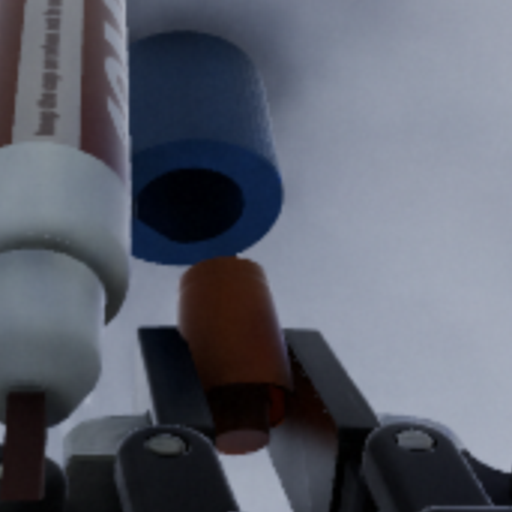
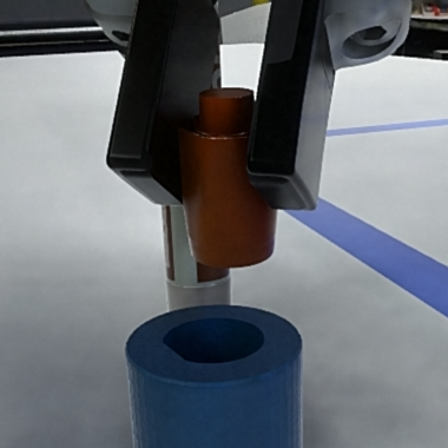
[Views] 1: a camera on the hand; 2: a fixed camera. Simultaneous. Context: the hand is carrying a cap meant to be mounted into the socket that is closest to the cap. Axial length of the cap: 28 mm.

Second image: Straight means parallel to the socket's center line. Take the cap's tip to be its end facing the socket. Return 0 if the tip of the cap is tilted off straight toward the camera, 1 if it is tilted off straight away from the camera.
1

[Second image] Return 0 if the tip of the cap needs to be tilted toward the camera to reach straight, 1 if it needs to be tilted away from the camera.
0
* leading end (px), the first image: (222, 282)
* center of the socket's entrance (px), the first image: (189, 206)
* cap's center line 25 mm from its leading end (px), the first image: (238, 422)
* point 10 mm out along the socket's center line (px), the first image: (194, 251)
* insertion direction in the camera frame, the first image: [0.01, -0.79, 0.61]
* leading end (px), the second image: (232, 251)
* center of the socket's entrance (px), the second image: (213, 339)
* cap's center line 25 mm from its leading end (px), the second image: (227, 112)
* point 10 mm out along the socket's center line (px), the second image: (211, 289)
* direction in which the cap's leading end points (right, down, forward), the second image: [0.04, 0.92, 0.39]
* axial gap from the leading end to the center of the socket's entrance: 17.2 mm
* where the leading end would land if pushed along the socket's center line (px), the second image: (235, 338)
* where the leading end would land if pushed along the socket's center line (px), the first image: (213, 202)
